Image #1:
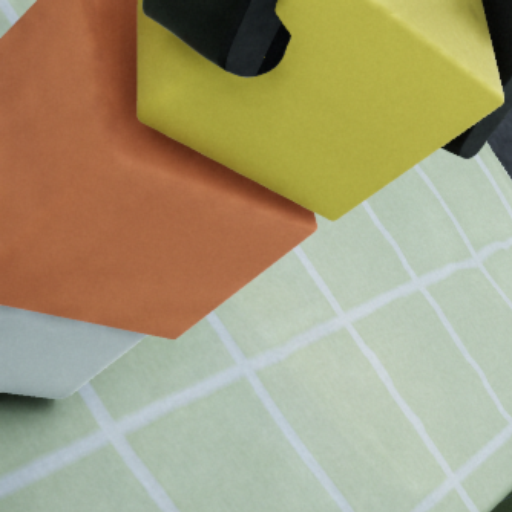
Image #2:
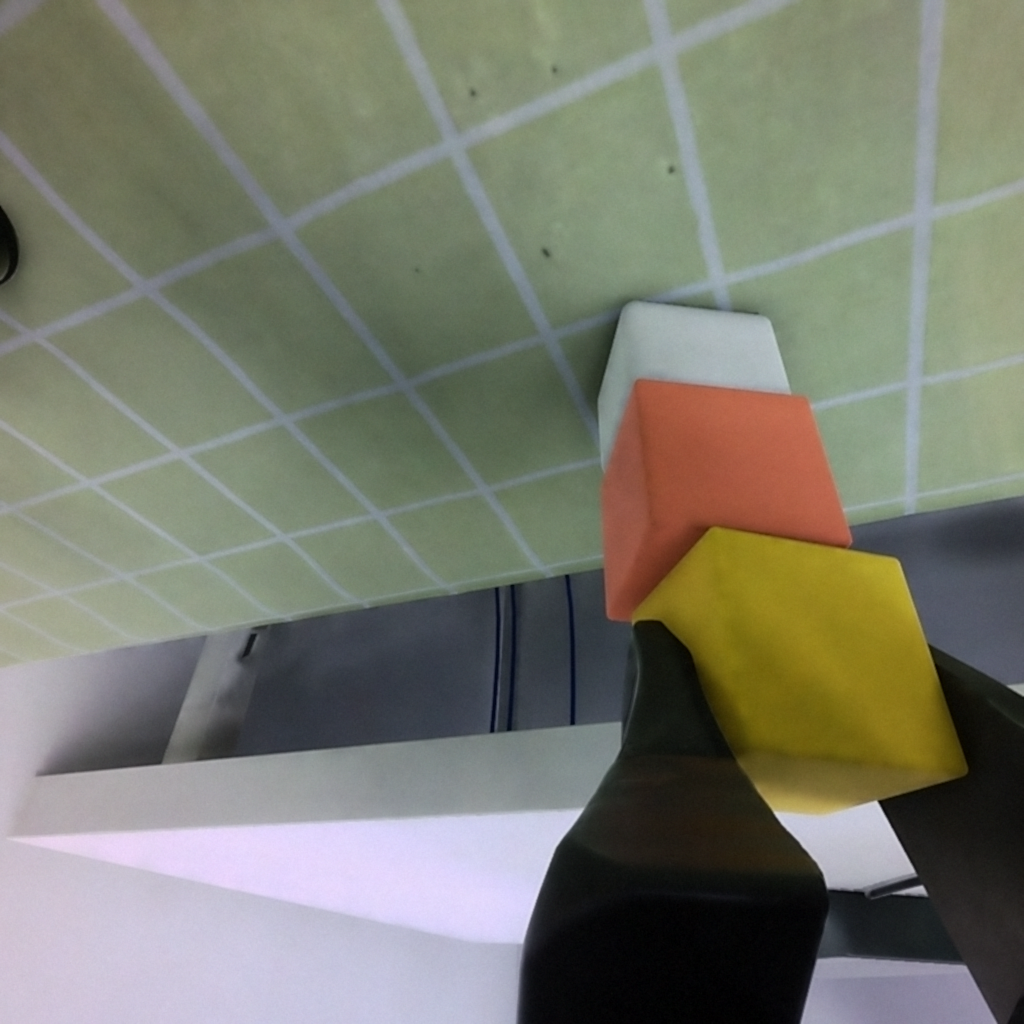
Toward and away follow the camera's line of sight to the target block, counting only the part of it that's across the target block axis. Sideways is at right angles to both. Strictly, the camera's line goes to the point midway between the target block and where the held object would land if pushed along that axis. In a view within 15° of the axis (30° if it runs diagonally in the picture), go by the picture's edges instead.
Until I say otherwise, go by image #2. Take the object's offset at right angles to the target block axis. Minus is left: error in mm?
6.1 mm
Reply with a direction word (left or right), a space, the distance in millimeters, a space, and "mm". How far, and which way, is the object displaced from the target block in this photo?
right 6.1 mm
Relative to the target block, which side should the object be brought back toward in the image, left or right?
Left
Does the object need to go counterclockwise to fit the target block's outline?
Yes
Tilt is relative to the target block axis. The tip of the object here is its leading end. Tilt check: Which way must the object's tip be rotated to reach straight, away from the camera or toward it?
The tip must be rotated 3° away from the camera.
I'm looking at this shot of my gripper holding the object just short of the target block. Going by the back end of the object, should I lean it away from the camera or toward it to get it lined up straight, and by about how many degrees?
Toward the camera, 3°
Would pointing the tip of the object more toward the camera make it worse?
Yes
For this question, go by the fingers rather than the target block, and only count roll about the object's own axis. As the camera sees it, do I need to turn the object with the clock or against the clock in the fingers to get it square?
against
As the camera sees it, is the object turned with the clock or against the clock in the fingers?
with
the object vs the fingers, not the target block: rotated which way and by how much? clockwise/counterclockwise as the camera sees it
clockwise, 13°
